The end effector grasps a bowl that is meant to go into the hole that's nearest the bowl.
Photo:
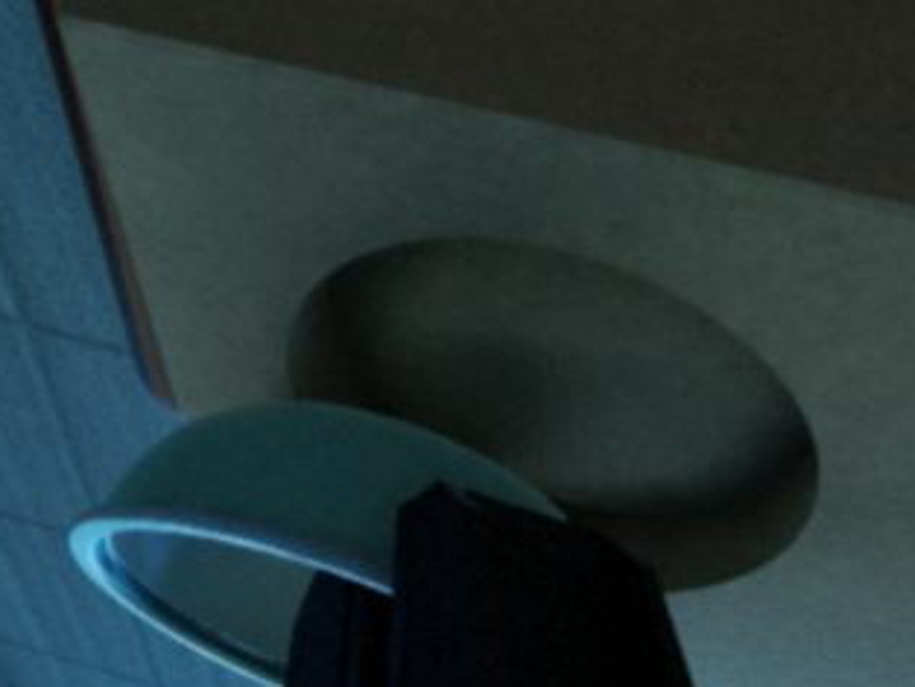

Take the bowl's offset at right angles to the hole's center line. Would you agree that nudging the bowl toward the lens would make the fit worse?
No
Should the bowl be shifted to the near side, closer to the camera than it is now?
Yes
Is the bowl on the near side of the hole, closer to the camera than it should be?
No
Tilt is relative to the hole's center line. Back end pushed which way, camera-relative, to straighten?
Toward the camera.
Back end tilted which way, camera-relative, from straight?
Away from the camera.
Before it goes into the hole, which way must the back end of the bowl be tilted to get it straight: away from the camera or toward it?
The back end must be tilted 10.3° toward the camera.
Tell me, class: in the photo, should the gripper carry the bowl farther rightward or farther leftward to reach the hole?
It should carry it farther rightward.
